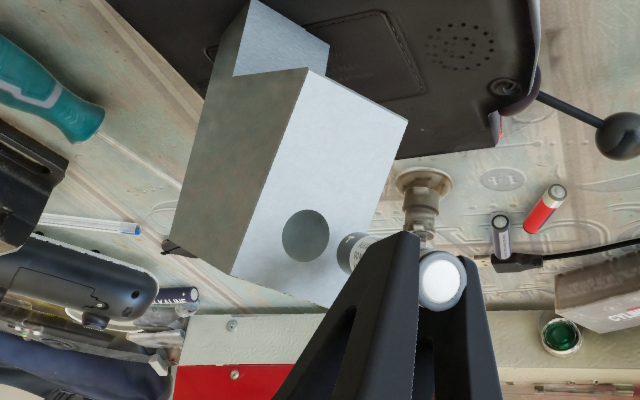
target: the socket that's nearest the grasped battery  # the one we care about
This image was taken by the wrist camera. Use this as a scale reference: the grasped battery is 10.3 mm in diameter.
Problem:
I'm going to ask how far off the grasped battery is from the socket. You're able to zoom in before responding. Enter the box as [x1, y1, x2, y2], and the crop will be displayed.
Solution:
[260, 180, 420, 340]
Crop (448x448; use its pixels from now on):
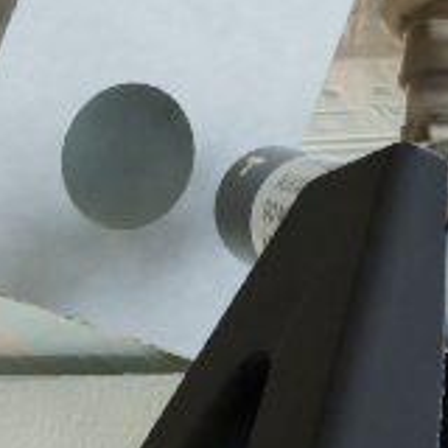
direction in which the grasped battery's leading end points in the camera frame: [-0.28, -0.03, 0.96]
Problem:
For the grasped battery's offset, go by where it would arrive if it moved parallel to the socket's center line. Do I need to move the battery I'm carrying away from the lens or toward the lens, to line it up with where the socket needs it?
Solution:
I need to move it toward the lens.
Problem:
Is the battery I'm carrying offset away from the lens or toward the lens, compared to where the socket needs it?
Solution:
It's offset away from the lens.
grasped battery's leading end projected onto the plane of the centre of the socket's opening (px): (211, 186)
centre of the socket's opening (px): (129, 156)
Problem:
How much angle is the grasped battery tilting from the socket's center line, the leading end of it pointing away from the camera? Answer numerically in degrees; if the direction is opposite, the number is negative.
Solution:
13
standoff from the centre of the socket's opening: 9.3 mm
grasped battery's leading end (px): (266, 205)
